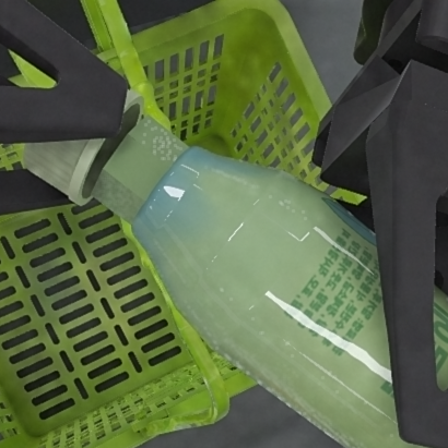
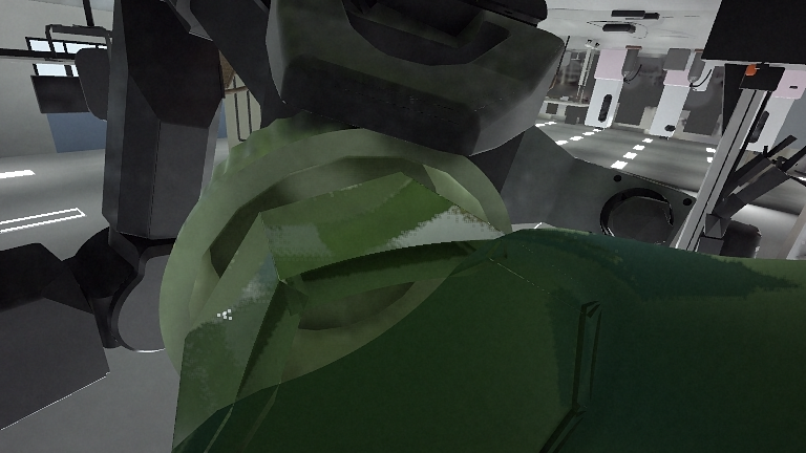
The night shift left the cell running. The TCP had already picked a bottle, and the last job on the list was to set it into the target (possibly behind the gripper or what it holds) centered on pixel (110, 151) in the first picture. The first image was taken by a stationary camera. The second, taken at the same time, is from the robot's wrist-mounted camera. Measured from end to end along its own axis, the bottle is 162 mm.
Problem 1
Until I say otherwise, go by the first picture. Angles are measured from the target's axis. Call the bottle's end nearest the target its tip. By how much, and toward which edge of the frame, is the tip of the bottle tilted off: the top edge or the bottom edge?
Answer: 5° toward the top edge
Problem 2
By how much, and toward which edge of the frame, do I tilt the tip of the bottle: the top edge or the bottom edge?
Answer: 5° toward the bottom edge
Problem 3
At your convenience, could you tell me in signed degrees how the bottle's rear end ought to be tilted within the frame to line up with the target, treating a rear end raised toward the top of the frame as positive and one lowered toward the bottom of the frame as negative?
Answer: +5°
